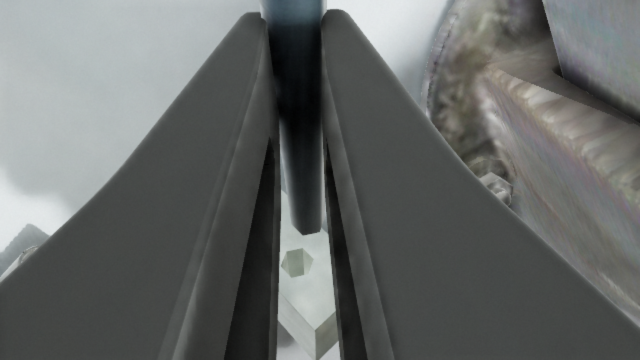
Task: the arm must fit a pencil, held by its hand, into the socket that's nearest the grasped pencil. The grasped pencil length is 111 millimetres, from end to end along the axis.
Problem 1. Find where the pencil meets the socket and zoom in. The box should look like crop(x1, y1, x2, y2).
crop(200, 120, 410, 330)
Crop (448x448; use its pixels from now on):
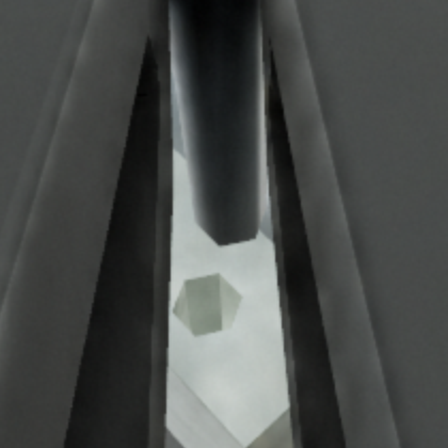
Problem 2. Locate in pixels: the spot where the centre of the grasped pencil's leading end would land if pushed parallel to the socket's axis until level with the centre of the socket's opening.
[233, 299]
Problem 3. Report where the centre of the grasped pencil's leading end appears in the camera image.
[230, 215]
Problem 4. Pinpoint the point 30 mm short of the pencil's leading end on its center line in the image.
[219, 50]
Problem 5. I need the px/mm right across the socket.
8.2
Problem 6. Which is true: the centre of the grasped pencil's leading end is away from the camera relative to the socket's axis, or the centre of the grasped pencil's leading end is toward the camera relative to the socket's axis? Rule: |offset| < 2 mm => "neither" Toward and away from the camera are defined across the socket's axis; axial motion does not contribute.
neither
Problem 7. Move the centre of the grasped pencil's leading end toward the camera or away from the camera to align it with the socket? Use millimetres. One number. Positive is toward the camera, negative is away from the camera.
0.4
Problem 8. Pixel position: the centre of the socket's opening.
[207, 304]
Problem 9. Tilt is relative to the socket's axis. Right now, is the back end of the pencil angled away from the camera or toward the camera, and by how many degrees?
Toward the camera, 4 degrees
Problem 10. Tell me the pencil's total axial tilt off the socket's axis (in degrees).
4°
